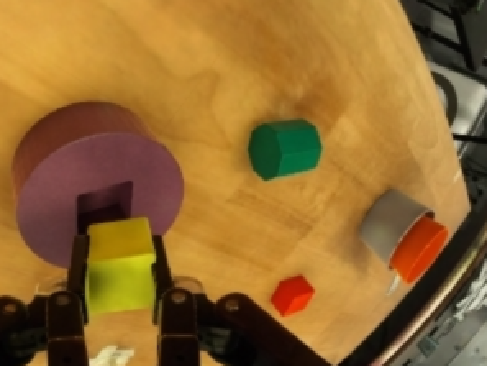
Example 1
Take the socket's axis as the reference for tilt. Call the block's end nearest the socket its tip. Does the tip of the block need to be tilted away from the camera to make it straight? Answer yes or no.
no
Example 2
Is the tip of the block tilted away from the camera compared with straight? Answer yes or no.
yes
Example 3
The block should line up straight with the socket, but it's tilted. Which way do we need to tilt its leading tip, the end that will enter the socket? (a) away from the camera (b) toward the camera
b
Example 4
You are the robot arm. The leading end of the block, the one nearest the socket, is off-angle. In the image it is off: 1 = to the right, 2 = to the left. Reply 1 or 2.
1
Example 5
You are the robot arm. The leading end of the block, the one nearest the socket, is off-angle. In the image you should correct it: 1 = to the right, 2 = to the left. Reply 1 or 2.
2
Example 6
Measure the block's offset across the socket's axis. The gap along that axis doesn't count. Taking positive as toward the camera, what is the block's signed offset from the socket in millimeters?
-4.4 mm
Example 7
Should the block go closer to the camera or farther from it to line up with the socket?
Closer
